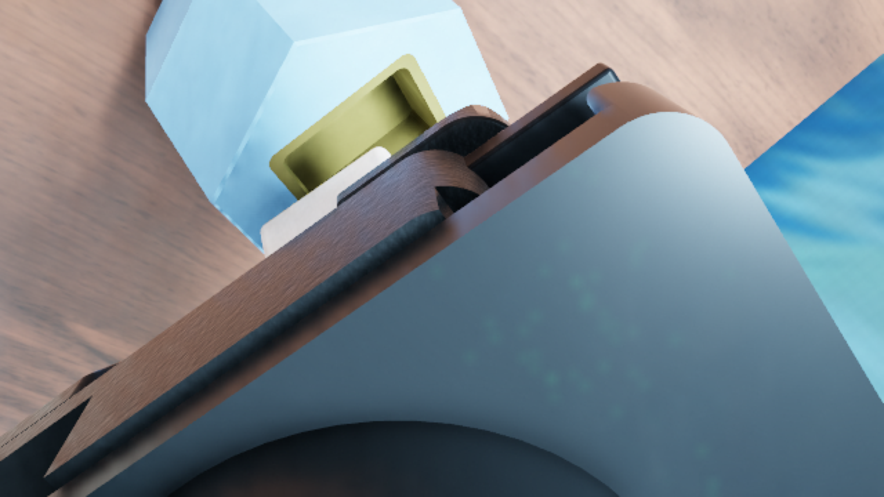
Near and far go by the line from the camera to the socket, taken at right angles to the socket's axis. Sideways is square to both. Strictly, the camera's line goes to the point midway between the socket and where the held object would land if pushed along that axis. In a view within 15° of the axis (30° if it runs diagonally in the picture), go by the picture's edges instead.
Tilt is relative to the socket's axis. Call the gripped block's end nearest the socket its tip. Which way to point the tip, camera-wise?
Toward the camera.
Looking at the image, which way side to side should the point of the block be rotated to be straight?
Left
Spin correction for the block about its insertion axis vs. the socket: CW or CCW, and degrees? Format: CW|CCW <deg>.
CW 6
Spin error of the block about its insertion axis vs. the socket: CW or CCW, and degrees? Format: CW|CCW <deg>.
CCW 6
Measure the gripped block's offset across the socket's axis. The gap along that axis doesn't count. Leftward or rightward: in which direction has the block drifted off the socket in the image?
Leftward
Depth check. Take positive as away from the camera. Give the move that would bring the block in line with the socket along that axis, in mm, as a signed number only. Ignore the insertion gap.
-4.0
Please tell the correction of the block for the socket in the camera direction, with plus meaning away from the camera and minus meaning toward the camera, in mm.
-4.0 mm
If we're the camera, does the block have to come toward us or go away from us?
toward us
